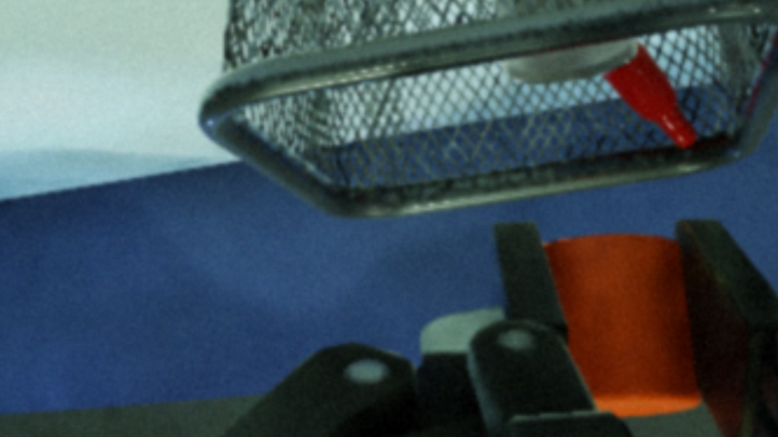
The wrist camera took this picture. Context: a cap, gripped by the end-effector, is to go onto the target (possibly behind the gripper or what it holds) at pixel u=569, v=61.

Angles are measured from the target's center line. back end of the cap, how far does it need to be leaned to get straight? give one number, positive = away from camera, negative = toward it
+5.4°
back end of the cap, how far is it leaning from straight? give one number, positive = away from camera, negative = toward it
-5.4°
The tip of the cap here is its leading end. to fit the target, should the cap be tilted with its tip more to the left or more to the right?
left
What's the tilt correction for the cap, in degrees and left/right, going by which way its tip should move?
3.3° left
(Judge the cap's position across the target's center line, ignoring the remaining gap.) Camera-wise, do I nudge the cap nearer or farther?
nearer
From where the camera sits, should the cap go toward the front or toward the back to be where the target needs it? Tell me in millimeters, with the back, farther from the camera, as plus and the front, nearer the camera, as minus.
-3.8 mm
